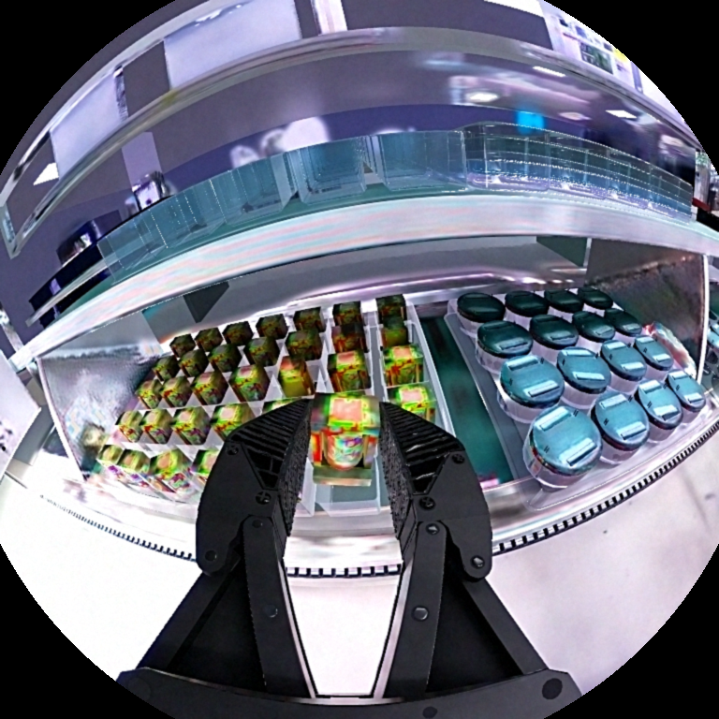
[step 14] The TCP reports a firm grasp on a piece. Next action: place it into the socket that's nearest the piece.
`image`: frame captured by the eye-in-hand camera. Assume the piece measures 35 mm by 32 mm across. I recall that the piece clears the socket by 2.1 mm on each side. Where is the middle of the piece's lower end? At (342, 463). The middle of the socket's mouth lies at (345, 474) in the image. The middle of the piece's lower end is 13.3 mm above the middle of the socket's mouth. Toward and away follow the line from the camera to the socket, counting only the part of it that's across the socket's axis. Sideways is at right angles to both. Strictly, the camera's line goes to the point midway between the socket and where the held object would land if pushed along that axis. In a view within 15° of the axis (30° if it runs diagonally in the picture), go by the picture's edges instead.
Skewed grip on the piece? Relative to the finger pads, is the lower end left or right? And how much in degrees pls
0.6 degrees left
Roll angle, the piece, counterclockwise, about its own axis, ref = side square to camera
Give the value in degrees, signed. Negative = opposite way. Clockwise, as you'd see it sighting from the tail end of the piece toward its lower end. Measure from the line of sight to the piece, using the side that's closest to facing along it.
1.4
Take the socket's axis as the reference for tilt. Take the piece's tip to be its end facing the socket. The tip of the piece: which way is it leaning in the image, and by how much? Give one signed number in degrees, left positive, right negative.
13.0°
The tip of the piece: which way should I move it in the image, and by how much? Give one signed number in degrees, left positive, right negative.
-13.0°
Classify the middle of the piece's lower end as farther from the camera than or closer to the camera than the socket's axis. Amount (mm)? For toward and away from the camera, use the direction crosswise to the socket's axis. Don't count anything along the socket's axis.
0.3 mm farther
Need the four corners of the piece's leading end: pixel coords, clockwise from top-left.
(323, 441), (362, 443), (363, 486), (319, 484)
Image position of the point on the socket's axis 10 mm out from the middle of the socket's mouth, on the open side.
(342, 466)
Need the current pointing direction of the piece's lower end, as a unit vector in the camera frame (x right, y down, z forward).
[-0.08, 0.78, 0.62]
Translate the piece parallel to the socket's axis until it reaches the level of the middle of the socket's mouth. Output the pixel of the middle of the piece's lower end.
(346, 473)
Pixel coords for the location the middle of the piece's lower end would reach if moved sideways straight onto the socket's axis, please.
(341, 464)
